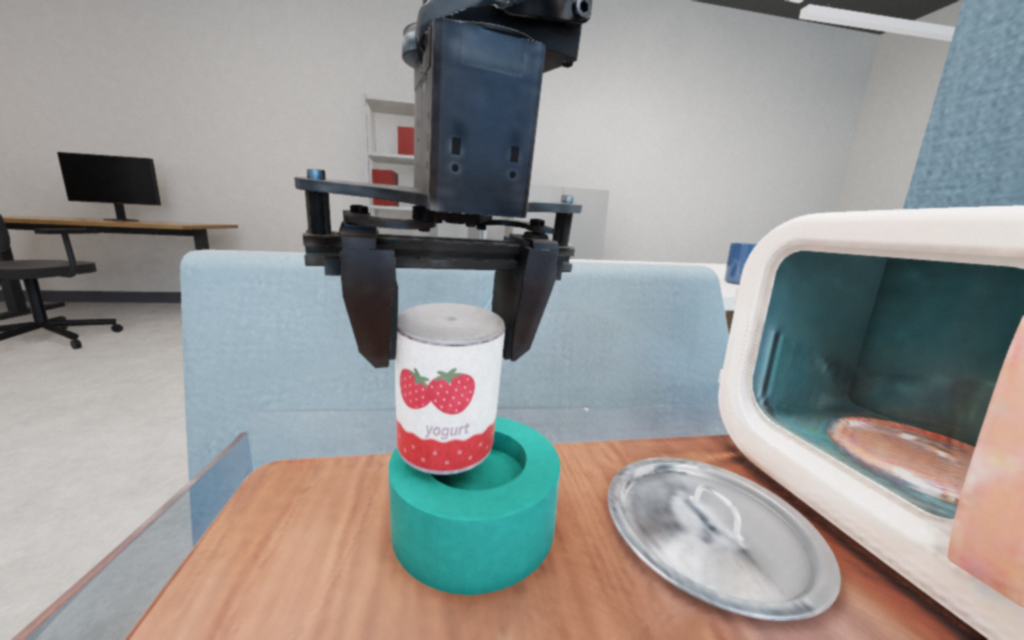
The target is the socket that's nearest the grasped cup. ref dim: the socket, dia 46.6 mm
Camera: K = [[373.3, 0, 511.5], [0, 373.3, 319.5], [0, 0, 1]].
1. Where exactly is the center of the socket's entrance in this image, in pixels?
(476, 455)

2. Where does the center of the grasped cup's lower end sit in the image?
(446, 440)

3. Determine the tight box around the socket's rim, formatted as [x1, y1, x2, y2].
[424, 429, 526, 490]

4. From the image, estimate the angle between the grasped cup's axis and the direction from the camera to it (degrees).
51.6

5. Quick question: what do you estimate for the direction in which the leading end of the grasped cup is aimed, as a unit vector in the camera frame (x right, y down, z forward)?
[-0.10, 0.93, 0.34]

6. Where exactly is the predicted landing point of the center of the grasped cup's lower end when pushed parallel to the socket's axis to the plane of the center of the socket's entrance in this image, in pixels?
(446, 451)

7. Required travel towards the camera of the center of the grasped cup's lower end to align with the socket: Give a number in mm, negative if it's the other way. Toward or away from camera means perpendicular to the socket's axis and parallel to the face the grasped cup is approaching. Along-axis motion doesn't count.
3.8

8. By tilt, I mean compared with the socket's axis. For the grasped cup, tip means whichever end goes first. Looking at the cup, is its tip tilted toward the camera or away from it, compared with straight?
away

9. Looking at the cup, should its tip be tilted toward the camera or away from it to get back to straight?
toward

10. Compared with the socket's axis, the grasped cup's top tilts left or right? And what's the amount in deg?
2.1° right

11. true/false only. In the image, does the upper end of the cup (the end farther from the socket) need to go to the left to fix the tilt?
true
